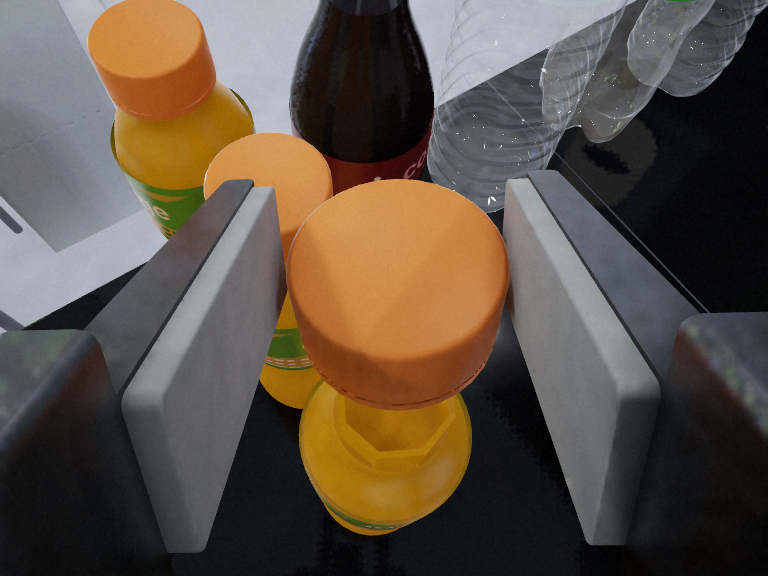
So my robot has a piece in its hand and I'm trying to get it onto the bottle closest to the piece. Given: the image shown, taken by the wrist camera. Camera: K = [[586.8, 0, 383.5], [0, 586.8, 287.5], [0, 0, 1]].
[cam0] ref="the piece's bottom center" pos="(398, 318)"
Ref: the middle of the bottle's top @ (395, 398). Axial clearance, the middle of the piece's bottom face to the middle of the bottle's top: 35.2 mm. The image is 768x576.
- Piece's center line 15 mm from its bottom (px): (397, 268)
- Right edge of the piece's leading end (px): (495, 337)
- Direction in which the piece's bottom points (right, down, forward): [0.03, 0.53, 0.85]
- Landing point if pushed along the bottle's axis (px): (386, 376)
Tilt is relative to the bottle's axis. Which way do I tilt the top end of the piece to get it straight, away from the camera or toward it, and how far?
Toward the camera, 7 degrees
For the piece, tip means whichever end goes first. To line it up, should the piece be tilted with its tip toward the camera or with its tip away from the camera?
Tilt it 7° with its tip away from the camera.
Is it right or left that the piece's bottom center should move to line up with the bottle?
Right
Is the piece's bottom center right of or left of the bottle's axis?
Left
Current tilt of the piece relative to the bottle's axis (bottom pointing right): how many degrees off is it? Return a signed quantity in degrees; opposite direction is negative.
6
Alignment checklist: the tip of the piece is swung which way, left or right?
right
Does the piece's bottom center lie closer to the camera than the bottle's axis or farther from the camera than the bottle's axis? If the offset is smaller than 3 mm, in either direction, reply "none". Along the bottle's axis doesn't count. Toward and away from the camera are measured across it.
Farther
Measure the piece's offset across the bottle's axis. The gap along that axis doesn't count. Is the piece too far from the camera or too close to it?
Too far from the camera, by 4.1 mm.
